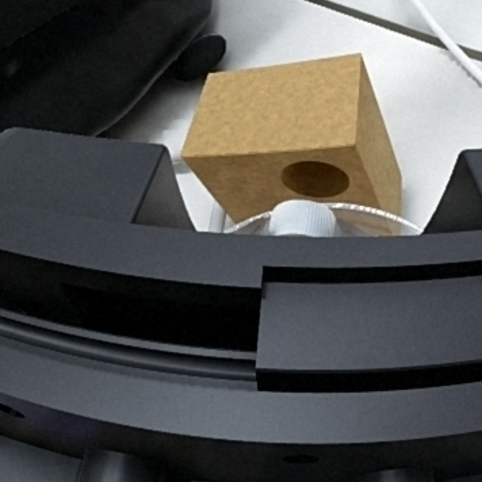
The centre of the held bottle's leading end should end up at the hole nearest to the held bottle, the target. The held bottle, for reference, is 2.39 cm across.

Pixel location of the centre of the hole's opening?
(315, 180)
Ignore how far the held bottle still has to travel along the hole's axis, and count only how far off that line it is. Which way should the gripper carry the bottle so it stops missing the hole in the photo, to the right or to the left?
It should carry it to the right.
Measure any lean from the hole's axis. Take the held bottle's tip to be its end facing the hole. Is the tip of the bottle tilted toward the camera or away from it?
away
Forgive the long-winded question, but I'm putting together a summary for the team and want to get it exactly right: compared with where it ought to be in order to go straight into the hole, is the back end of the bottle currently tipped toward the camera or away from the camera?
Toward
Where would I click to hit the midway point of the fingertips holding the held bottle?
(298, 229)
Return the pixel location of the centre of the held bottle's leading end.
(303, 216)
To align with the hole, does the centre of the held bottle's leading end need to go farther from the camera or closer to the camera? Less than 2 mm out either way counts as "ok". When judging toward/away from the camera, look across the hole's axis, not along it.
farther
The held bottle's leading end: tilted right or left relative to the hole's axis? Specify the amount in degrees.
left, 1 degree
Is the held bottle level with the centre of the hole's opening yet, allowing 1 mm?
no
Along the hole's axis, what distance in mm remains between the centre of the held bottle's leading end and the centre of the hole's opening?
23 mm
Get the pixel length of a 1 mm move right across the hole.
2.7
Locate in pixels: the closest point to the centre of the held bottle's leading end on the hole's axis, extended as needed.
(307, 234)
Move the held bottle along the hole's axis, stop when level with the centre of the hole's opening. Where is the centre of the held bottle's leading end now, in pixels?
(312, 160)
